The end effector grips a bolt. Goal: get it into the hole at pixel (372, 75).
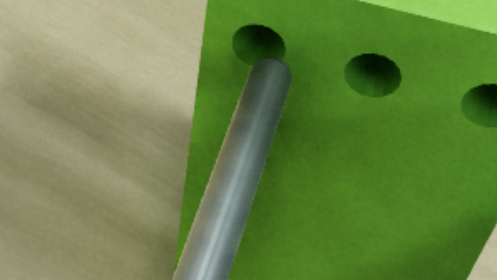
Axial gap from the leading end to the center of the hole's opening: 1.1 mm
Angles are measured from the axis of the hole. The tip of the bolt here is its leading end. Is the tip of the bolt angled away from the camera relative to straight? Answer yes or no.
no
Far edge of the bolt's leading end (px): (270, 83)
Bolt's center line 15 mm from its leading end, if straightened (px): (236, 176)
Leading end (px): (273, 68)
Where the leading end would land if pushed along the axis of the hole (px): (275, 61)
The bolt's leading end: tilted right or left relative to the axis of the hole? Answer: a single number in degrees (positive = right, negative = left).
0
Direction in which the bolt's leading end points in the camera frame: [0.30, -0.71, 0.64]
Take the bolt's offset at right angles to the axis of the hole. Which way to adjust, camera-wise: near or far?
Near.
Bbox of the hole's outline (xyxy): [343, 53, 401, 97]
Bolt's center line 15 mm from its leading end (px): (233, 182)
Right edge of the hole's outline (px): (400, 83)
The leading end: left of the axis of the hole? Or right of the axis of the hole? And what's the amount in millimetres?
9.5 mm left
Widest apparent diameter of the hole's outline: 58 px
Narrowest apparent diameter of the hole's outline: 43 px
